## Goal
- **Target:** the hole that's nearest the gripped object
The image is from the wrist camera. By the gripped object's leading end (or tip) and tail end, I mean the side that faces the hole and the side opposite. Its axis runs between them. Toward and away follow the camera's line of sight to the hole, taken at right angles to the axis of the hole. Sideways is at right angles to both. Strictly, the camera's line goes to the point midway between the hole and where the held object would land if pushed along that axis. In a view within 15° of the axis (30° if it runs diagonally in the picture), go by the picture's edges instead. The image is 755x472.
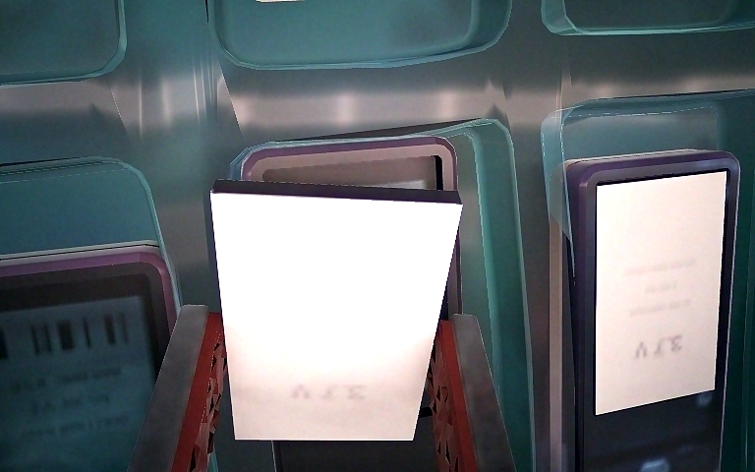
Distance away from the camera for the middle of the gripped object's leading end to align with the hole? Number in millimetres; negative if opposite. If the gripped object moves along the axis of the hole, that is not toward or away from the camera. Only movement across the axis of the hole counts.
8.1

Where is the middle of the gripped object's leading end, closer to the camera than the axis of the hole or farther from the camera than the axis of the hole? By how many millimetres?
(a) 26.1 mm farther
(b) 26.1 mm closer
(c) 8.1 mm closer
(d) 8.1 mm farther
c

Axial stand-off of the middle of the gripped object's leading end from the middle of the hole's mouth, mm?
21.4 mm

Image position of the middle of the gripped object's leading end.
(331, 324)

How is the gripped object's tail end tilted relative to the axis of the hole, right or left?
Left

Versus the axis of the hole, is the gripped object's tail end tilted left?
Yes

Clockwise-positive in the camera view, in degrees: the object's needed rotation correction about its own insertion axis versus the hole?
-5°

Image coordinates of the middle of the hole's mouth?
(365, 301)

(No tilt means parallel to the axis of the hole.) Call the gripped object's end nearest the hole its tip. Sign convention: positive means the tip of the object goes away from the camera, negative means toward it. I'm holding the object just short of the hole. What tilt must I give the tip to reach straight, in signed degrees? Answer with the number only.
18

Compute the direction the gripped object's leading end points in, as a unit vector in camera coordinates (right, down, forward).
[-0.05, -0.59, 0.80]

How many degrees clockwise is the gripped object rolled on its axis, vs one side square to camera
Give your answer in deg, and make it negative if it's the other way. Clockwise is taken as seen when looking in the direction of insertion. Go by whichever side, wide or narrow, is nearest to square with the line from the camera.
2

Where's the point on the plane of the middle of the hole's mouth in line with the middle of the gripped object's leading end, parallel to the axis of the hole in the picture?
(316, 294)

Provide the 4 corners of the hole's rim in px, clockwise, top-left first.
(260, 168), (443, 153), (452, 412), (289, 443)

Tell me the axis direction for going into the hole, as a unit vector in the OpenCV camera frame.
[-0.24, -0.19, 0.95]

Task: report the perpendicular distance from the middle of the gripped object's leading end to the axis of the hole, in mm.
12.2 mm
